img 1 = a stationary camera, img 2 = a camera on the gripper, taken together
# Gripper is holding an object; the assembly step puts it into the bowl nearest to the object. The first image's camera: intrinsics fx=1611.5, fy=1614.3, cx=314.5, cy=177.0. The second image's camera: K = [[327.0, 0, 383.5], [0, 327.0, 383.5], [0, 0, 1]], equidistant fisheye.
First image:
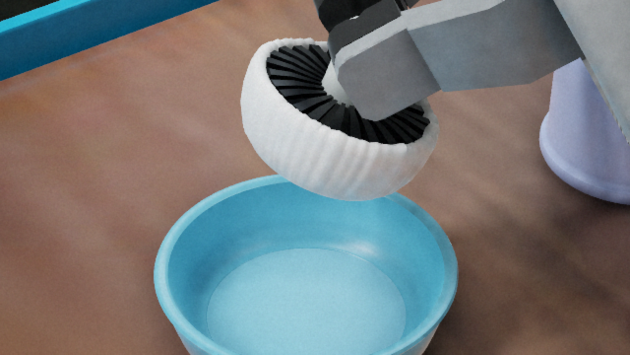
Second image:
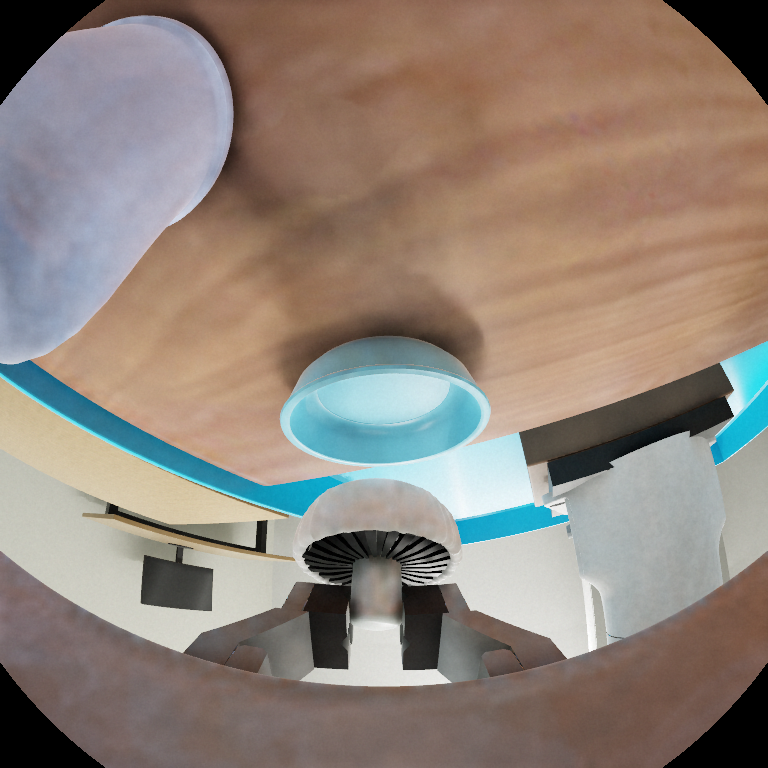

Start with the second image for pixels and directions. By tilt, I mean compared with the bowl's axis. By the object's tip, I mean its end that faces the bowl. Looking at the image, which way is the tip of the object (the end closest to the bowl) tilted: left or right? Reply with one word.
right
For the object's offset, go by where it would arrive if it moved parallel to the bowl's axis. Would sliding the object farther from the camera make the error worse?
No
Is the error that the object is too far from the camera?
No
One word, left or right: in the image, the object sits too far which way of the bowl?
left
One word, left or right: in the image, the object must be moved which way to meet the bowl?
right
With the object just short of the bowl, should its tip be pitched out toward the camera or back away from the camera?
Out toward the camera
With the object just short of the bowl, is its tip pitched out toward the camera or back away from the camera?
Back away from the camera
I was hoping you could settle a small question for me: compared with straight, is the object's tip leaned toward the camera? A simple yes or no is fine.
No
